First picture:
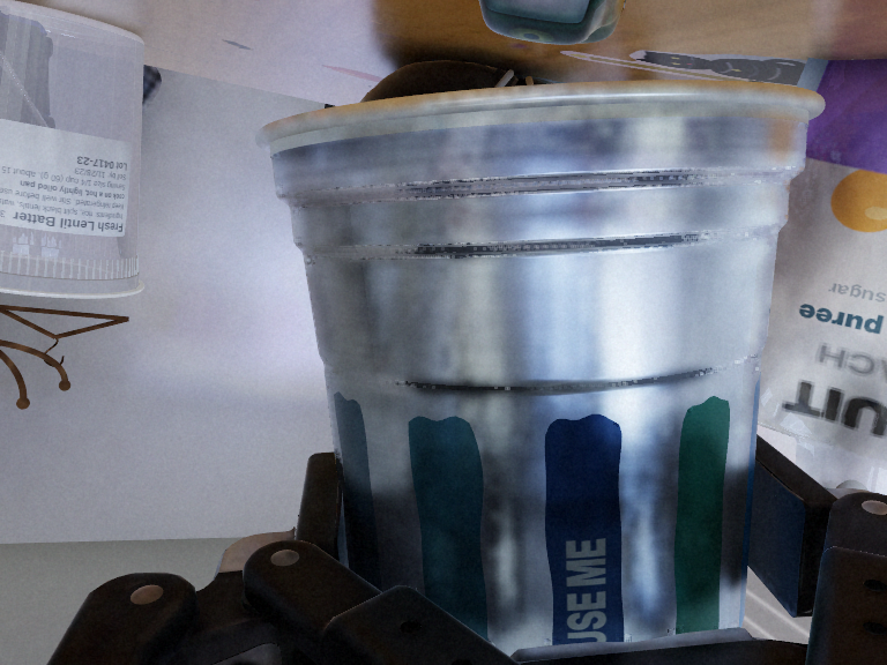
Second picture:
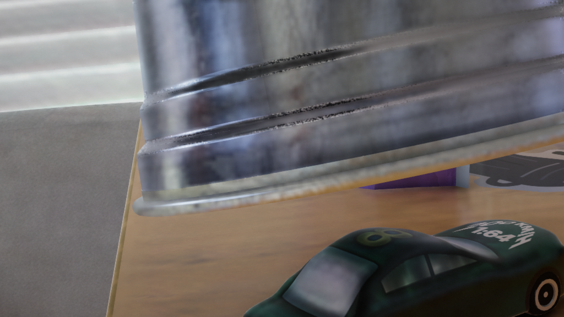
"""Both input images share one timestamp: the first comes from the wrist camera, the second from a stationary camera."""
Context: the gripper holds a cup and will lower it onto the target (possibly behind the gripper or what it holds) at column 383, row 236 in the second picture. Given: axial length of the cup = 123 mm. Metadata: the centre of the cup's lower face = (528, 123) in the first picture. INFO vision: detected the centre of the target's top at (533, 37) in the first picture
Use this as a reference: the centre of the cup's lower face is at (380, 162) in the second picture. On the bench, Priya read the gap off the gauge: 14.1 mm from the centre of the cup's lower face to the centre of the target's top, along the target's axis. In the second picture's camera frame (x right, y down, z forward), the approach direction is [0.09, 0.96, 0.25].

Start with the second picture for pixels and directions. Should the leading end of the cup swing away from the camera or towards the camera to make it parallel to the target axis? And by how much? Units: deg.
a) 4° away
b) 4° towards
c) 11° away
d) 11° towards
c
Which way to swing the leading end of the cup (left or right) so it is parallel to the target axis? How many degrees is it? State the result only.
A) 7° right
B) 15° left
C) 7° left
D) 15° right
C
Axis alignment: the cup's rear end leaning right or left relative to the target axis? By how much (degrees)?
7° left
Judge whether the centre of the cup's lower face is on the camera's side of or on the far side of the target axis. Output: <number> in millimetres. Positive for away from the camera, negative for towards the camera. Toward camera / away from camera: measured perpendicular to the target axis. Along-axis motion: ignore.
3
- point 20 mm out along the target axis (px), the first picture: (510, 153)
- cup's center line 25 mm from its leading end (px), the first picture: (532, 262)
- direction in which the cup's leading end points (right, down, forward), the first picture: [-0.05, -0.99, -0.15]
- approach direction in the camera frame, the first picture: [0.18, -0.97, -0.18]
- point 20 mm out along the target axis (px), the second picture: (376, 136)
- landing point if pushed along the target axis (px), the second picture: (385, 231)
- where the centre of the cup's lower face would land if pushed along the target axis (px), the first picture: (544, 42)
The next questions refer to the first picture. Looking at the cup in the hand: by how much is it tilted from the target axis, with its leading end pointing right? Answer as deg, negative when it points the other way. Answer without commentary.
-13
